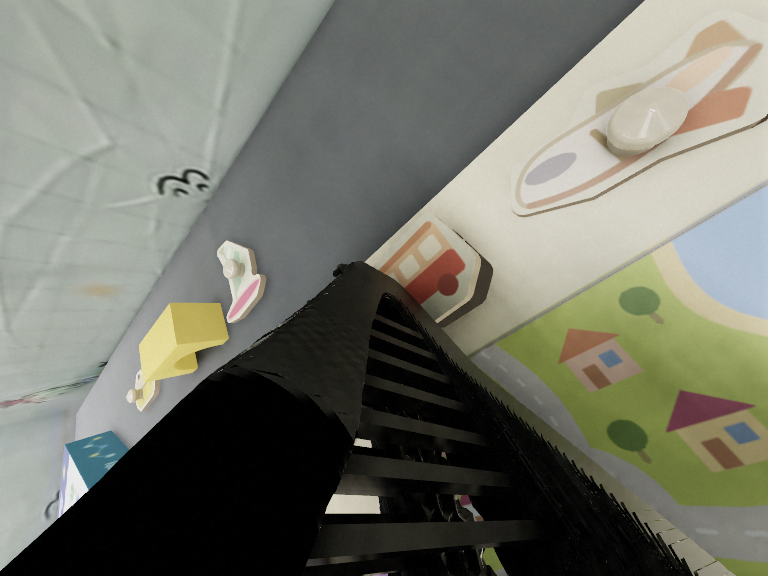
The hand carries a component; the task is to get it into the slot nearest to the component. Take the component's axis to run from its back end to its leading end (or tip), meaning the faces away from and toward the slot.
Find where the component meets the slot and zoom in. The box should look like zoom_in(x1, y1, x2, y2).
zoom_in(260, 110, 550, 400)
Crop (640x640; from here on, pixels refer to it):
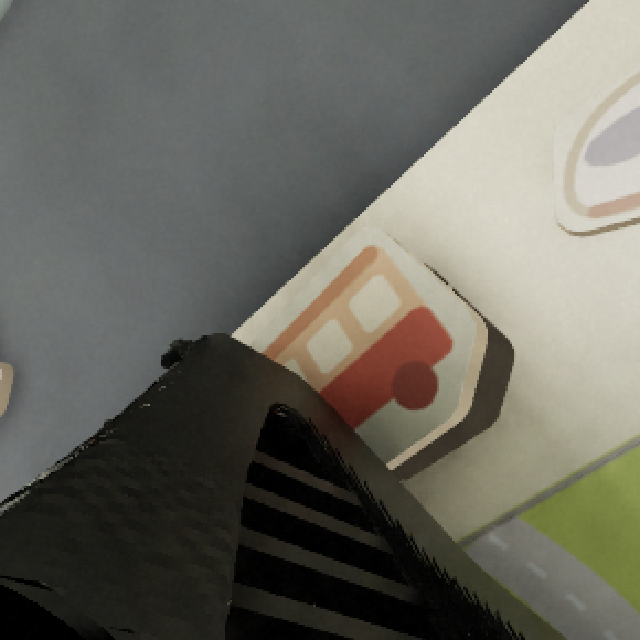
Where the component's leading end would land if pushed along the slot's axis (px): (317, 433)
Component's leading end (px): (287, 433)

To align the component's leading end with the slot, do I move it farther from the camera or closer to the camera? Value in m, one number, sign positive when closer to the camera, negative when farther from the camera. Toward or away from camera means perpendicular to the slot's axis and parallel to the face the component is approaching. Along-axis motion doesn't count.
0.0005
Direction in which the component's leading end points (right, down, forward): [0.64, 0.07, 0.76]
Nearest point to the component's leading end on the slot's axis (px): (289, 434)
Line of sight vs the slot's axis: 25 degrees

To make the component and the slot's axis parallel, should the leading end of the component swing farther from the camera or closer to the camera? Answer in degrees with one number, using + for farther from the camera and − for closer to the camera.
9

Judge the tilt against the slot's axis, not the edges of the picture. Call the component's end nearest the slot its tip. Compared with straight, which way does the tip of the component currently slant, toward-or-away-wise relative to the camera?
Toward the camera
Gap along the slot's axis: 0.0105 m
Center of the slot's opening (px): (320, 434)

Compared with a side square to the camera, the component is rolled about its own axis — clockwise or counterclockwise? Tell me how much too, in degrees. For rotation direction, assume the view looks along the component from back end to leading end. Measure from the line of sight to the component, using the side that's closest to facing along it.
35 degrees counterclockwise

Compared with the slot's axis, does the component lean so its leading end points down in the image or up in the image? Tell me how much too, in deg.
1 degree down

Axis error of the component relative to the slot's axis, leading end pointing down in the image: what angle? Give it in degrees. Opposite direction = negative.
1
